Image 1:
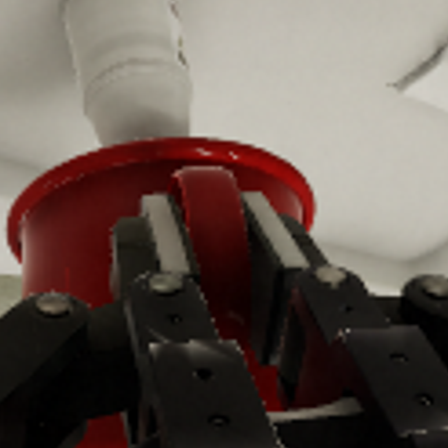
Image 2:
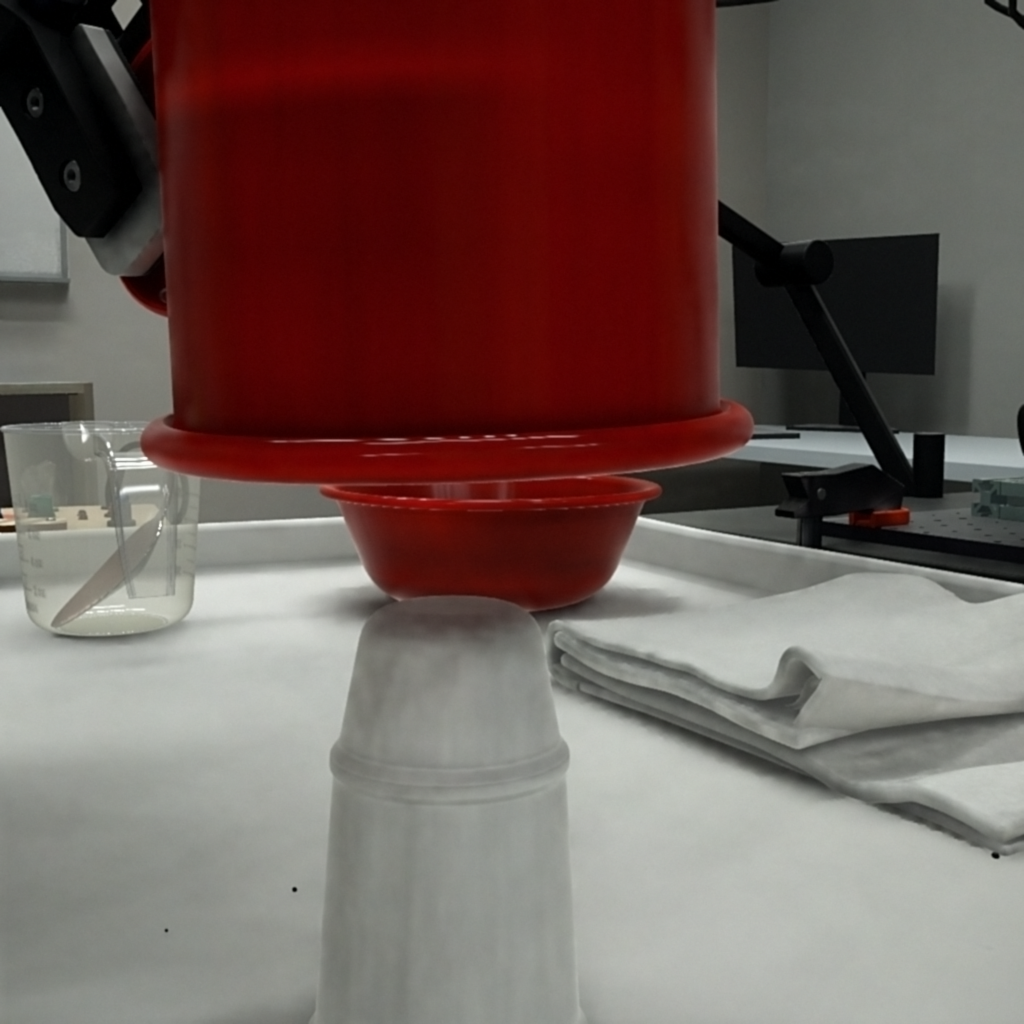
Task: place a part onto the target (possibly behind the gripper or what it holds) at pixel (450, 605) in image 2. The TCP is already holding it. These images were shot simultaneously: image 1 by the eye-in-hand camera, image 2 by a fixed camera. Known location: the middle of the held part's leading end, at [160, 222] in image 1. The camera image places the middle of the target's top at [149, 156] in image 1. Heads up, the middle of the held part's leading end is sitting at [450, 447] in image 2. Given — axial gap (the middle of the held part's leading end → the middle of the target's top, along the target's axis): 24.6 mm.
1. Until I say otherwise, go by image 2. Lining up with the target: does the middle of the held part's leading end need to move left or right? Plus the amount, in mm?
0.0 mm
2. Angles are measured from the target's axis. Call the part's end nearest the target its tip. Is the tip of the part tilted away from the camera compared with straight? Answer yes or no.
yes
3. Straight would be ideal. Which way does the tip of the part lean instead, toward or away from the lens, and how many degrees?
Away from the lens, 3°
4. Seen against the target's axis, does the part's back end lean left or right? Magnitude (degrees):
Left, 2°
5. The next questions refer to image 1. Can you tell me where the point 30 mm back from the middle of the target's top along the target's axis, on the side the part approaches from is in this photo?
[162, 238]
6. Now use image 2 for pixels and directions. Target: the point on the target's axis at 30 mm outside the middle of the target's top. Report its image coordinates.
[450, 412]
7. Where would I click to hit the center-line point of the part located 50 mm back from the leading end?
[440, 110]
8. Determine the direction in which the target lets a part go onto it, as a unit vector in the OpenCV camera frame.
[0.00, 0.99, 0.10]
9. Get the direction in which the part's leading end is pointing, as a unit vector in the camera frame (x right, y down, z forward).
[0.02, 0.99, 0.16]
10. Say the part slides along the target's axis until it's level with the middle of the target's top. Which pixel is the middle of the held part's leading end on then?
[450, 605]
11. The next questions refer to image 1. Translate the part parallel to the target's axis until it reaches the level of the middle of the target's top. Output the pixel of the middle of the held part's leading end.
[149, 156]
